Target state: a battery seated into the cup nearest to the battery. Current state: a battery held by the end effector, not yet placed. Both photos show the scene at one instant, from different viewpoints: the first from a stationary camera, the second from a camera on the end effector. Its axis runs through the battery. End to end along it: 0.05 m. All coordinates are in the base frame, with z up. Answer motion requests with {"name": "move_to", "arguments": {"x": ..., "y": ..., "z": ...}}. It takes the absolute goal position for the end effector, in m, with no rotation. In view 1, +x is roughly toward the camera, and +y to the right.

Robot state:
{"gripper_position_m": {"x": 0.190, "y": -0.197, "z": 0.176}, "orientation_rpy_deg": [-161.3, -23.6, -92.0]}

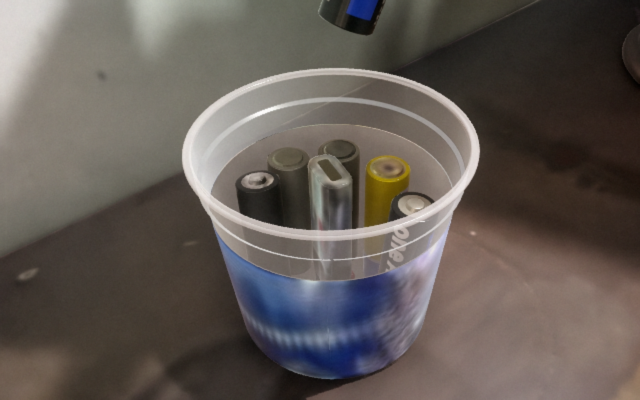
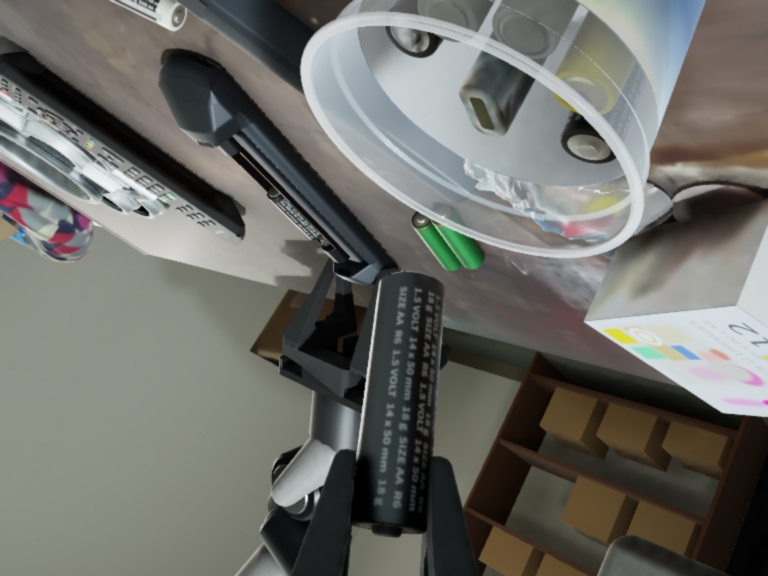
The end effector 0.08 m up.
{"name": "move_to", "arguments": {"x": 0.190, "y": -0.197, "z": 0.256}}
